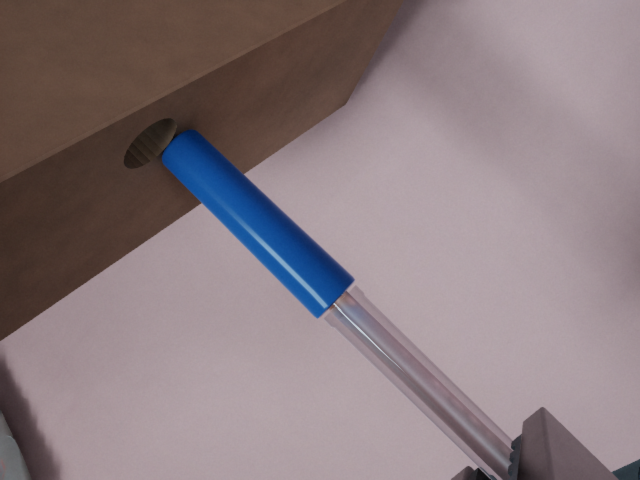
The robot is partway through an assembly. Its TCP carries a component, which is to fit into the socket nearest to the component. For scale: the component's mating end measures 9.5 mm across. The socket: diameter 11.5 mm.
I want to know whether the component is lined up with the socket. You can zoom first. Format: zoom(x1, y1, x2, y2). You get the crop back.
zoom(80, 20, 320, 260)
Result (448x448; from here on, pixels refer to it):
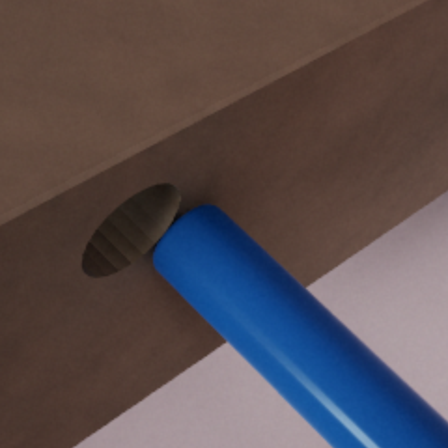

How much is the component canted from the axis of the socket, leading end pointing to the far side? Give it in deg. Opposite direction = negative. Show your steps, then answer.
Leading end at [182, 233]
20 mm back along its center line: [324, 371]
If it were straight, that would be at [322, 373]
The difference has a component of 0.9 px to the far side
At about 2.26 px/mm, that's 0.9 / 2.26 = 0.4 mm
Its tail end leans asin(0.4 / 20) = 1° that way, so its leading end points to the near side
Answer: -1

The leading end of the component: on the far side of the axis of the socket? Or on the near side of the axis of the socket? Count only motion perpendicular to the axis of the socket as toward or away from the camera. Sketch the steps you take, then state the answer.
Leading end at [182, 233], socket at [132, 231]
Gap along the axis ≈ 0.2 mm
Pushed straight in, it lands at [180, 231]
Its miss has a component of 34.1 px to the far side
Scale that way ≈ 4.24 px/mm
Offset = 34.1 / 4.24 = 8.0 mm
Answer: far side

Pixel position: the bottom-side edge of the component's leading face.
[150, 264]

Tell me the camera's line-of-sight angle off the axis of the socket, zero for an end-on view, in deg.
66

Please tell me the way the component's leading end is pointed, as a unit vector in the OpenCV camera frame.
[-0.72, -0.69, 0.10]

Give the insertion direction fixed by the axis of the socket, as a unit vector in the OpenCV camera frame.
[-0.71, -0.70, 0.12]

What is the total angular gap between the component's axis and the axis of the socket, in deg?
1

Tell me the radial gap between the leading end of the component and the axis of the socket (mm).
8.6
